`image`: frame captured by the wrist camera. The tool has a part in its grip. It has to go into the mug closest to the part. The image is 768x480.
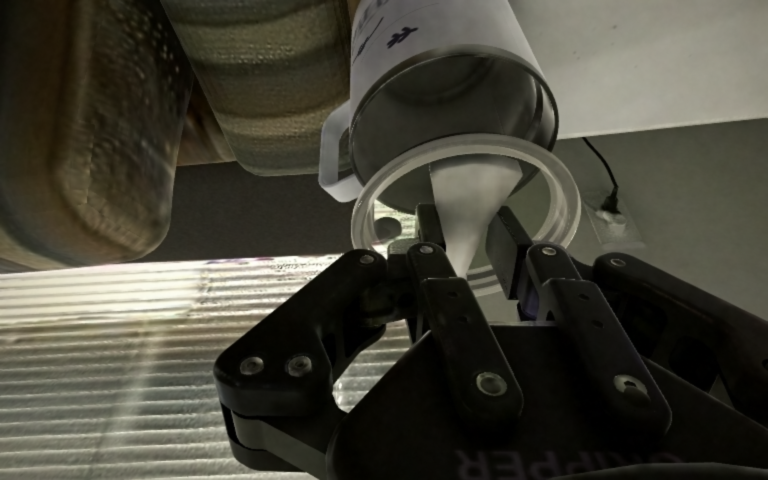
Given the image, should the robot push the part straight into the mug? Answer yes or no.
No. Tilt the part's back end 5.5° away from the camera, pivoting on its leading end. Shift the part 2 mm right and 14 mm towards the camera. Then guide it straight in.
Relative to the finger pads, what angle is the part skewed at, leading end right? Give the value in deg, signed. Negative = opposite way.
-0.3
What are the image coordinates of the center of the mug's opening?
(451, 151)
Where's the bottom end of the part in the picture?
(459, 217)
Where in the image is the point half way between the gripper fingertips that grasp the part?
(459, 225)
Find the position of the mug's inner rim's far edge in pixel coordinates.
(462, 213)
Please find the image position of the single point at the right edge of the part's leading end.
(564, 197)
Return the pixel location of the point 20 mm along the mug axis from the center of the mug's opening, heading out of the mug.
(458, 185)
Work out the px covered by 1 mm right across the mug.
2.4
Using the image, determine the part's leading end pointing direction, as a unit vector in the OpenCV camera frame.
[0.00, -0.75, 0.67]
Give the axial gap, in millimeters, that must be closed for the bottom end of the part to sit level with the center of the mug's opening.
25 mm
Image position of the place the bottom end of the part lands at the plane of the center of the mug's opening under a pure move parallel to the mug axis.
(451, 174)
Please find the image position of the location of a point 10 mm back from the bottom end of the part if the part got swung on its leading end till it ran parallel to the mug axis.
(462, 236)
